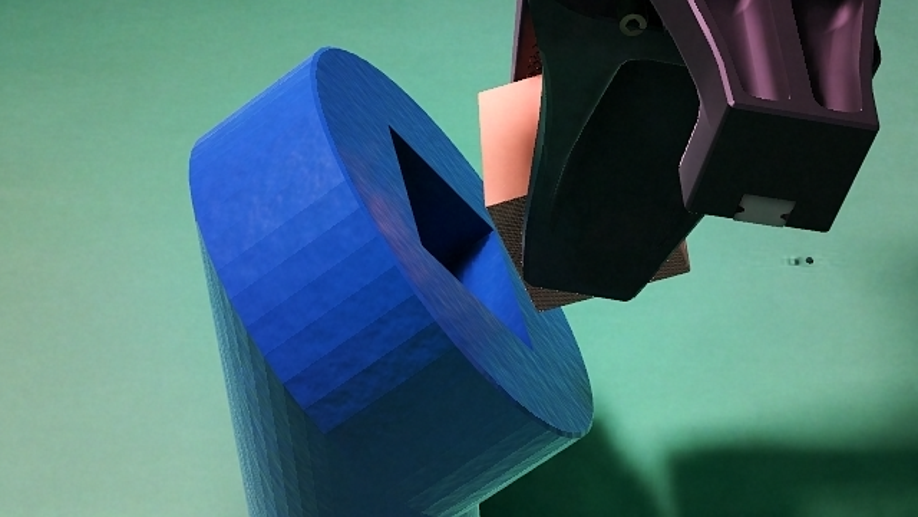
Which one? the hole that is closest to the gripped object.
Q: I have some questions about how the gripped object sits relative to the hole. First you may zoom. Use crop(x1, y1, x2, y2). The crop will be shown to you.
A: crop(270, 10, 760, 500)
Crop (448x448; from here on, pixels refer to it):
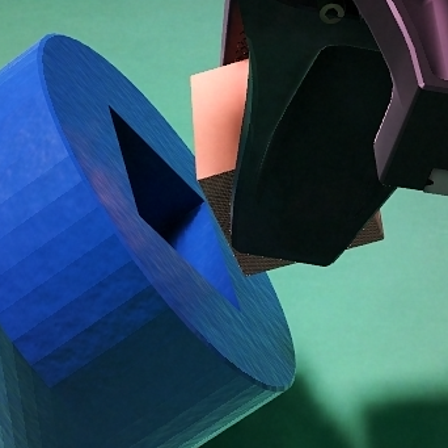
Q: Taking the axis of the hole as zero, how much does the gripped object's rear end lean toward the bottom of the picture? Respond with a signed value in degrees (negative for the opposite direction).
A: 18
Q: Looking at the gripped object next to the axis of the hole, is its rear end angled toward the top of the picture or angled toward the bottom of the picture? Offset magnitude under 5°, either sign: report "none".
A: down
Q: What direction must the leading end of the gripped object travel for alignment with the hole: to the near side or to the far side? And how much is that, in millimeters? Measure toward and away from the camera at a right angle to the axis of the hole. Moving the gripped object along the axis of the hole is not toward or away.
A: 3.3 mm to the near side
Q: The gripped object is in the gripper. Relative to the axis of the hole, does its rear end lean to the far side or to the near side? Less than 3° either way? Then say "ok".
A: ok
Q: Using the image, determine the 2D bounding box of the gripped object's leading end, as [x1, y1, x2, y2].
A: [189, 75, 244, 278]
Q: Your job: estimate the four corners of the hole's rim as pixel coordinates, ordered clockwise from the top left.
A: (107,104), (204,201), (241,313), (138,215)
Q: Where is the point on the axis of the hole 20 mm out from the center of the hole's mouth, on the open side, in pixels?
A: (253,152)
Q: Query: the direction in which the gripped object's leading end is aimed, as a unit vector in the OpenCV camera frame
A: [-0.94, 0.26, 0.22]
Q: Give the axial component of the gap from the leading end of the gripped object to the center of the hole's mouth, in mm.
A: 10.3
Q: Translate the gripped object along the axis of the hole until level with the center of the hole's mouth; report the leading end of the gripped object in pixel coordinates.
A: (176,204)
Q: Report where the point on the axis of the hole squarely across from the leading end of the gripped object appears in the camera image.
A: (214,179)
